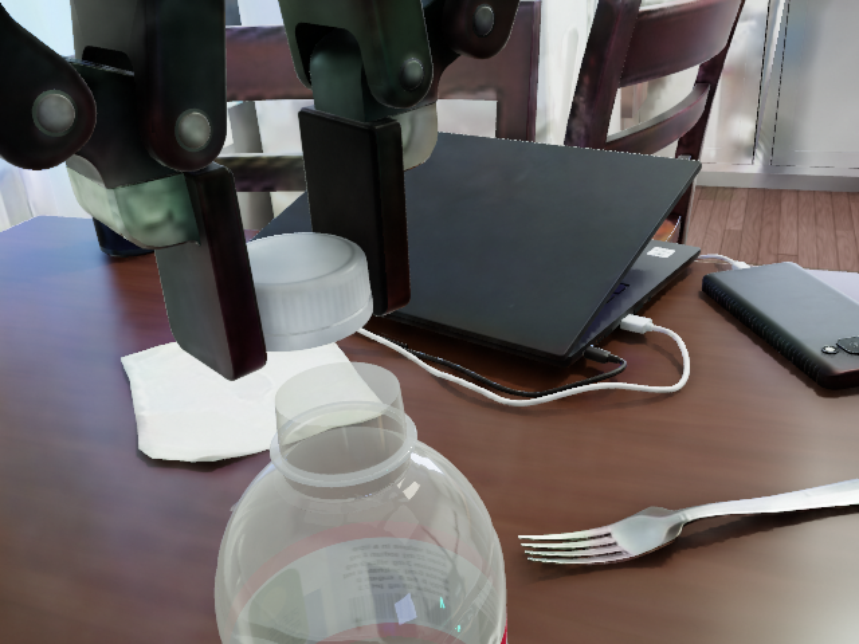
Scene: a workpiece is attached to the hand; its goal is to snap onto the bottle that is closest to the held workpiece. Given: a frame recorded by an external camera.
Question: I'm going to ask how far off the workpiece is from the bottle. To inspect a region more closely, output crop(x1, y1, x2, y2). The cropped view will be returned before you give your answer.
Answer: crop(110, 170, 410, 470)
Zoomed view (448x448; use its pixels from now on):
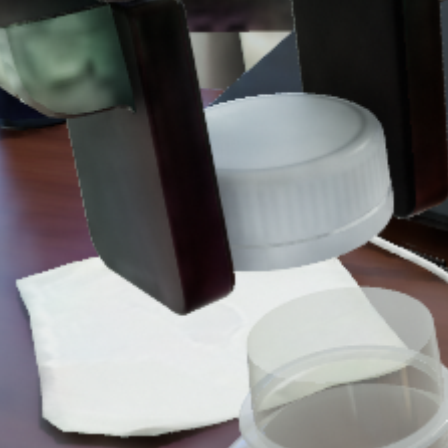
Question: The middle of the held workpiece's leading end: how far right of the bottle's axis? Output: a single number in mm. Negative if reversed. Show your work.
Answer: Leading end at (279, 217), bottle at (340, 331)
Gap along the axis ≈ 16.6 mm
Pushed straight on, it lands at (296, 331)
Its miss has a component of 43.5 px left
Scale that way ≈ 7.71 px/mm
Offset = 43.5 / 7.71 = 5.6 mm
Answer: -5.6
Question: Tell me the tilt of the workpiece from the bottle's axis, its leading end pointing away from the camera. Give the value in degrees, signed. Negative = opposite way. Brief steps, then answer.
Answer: If it were straight, the workpiece would be seen about 66° from end-on
It's seen about 64° from end-on
Its tail end leans 66 - 64 = 2° closer to the camera, so its leading end points farther from the camera
Answer: 2
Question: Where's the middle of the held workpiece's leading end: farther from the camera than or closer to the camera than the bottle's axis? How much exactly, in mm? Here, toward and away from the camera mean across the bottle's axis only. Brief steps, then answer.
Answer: Leading end at (279, 217), bottle at (340, 331)
Gap along the axis ≈ 16.6 mm
Pushed straight on, it lands at (296, 331)
Its miss has a component of 6.4 px farther from the camera
Scale that way ≈ 3.77 px/mm
Offset = 6.4 / 3.77 = 1.7 mm
Answer: 1.7 mm farther
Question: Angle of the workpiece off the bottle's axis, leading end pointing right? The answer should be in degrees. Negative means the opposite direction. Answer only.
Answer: 0
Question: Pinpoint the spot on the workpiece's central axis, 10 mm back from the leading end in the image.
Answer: (269, 144)
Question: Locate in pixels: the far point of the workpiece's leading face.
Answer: (274, 171)
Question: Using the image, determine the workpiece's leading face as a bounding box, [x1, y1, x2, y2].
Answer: [163, 169, 394, 272]
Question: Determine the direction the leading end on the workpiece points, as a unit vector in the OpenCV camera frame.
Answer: [0.05, 0.89, 0.45]
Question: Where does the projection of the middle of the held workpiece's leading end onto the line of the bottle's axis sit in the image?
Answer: (325, 216)
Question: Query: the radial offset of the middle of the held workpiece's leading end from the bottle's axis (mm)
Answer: 5.9
